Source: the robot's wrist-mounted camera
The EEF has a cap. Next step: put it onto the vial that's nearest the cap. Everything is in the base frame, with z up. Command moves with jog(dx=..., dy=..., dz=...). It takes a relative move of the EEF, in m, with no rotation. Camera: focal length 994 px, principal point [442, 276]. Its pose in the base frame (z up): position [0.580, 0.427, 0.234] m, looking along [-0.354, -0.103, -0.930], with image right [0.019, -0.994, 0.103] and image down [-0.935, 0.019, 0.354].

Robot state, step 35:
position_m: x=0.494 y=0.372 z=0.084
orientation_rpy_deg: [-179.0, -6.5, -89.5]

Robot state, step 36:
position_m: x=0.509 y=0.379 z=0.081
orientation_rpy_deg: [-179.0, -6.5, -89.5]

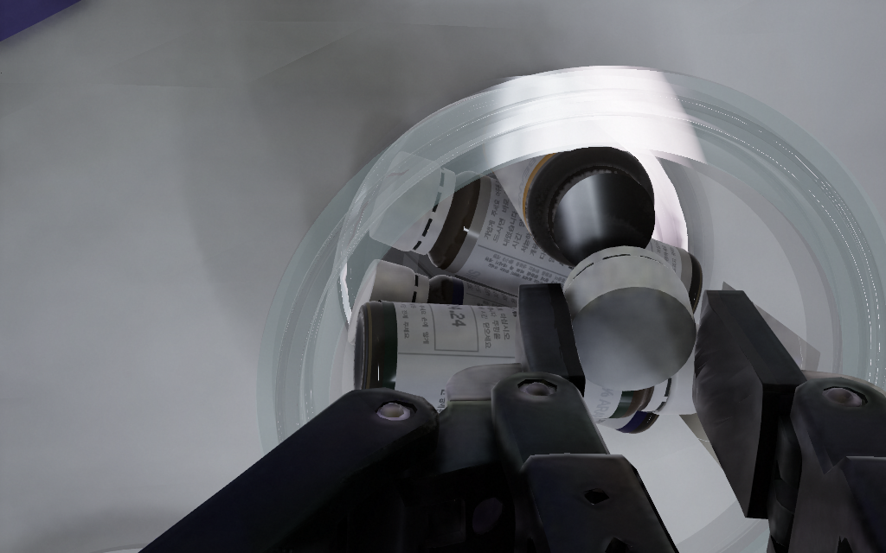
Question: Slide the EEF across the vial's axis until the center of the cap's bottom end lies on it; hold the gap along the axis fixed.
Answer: jog(dx=0.012, dy=0.002, dz=0.000)
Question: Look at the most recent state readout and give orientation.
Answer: [-179.0, -6.5, -89.5]
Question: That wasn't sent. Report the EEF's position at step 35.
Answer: x=0.494 y=0.372 z=0.084
